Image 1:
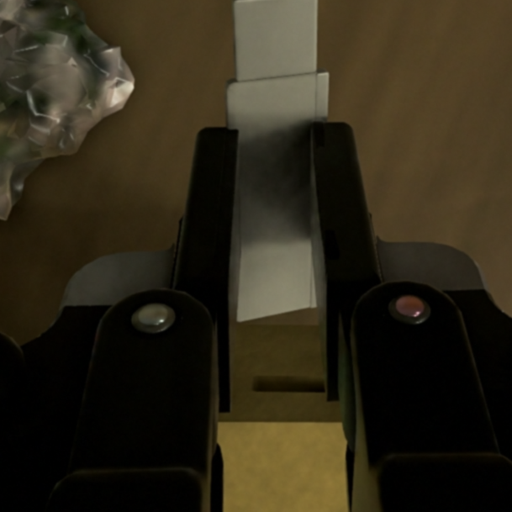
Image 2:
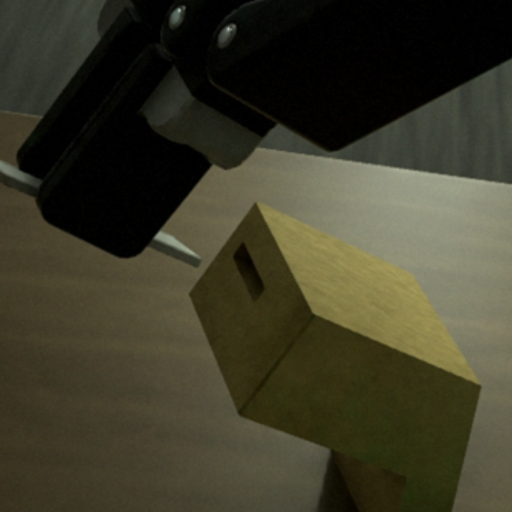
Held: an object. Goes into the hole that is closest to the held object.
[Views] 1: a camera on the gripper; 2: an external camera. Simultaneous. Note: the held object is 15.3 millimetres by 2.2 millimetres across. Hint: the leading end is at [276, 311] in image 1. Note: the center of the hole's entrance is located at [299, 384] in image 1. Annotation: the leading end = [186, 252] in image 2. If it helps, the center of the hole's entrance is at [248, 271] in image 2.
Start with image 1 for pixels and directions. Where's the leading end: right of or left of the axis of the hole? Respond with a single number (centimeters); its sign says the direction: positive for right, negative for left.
-0.43

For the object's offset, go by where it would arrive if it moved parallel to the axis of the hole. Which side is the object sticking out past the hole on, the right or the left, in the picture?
left

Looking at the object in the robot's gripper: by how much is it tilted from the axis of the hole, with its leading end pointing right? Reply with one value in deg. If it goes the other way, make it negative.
1

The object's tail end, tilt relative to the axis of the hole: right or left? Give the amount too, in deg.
Left, 1°

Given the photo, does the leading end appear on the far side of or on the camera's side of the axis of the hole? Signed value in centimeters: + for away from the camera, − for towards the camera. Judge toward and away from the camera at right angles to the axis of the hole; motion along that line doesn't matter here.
-0.05

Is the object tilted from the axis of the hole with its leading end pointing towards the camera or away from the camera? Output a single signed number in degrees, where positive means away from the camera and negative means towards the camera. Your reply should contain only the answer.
1

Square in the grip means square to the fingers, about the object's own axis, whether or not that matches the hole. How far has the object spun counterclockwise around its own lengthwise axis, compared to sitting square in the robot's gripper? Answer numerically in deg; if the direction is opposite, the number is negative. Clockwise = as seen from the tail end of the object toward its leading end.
16

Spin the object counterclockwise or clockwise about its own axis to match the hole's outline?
Clockwise

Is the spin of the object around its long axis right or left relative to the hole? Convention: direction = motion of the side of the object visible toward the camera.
Right
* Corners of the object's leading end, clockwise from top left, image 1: [231, 316], [316, 299], [320, 306], [234, 324]
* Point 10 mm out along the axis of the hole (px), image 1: [300, 342]
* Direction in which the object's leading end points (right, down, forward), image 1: [-0.03, 0.86, 0.51]
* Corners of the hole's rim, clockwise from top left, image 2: [243, 241], [266, 287], [254, 303], [232, 256]
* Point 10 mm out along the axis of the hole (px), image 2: [209, 254]
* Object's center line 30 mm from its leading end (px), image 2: [55, 195]
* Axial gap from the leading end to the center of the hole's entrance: 1.71 cm
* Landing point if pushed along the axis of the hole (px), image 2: [255, 282]
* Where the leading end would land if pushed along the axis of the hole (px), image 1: [275, 385]
